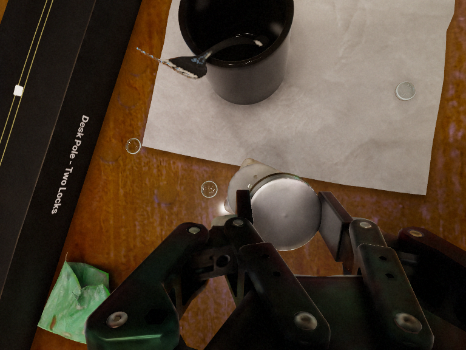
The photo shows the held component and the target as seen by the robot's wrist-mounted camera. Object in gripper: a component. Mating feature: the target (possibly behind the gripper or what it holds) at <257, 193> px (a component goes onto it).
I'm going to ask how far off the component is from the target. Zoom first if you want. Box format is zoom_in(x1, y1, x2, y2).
zoom_in(180, 90, 390, 300)
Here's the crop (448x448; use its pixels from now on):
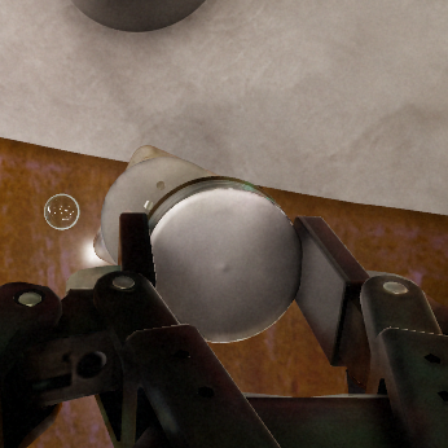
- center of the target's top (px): [164, 221]
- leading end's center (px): [214, 253]
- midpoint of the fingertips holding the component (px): [215, 243]
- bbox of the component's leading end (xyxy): [136, 175, 293, 328]
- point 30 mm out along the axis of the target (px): [160, 221]
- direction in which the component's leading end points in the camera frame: [-0.02, -0.17, 0.99]
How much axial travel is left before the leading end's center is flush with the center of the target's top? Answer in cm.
Unclear from nearly end-on: probably 1.30 to 3.40 cm. A look from the side would help.
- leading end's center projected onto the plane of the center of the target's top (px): [212, 250]
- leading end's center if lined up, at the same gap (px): [162, 221]
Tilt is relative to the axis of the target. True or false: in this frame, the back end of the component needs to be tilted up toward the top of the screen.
True
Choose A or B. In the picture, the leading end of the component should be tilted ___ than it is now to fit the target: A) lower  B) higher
A
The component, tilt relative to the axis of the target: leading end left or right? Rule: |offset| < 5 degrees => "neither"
left
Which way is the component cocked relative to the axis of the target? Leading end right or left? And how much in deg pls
8 degrees left
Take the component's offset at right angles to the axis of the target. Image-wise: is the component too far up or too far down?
Too far down
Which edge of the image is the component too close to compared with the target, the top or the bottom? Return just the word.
bottom
